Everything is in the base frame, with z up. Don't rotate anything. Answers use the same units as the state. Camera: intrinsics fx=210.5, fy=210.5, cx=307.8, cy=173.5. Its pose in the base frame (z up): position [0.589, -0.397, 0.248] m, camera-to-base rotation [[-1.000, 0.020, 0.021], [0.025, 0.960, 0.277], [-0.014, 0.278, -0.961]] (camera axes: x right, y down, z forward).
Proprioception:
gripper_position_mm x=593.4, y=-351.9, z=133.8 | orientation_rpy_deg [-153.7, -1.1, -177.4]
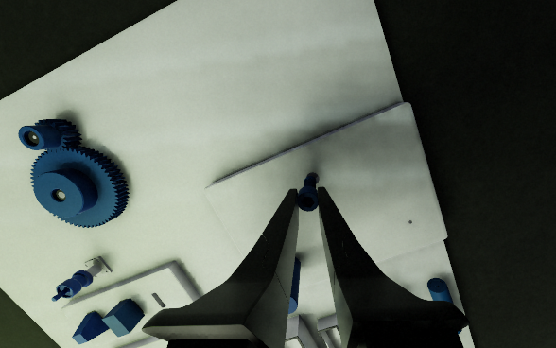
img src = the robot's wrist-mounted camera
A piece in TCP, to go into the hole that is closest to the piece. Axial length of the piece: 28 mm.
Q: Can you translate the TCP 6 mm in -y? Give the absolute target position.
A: x=593.4, y=-357.9, z=133.8

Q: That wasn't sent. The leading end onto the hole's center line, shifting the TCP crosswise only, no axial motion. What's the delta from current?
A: x=-1.5, y=-1.0, z=0.0

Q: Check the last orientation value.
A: [-153.7, -1.1, -177.4]
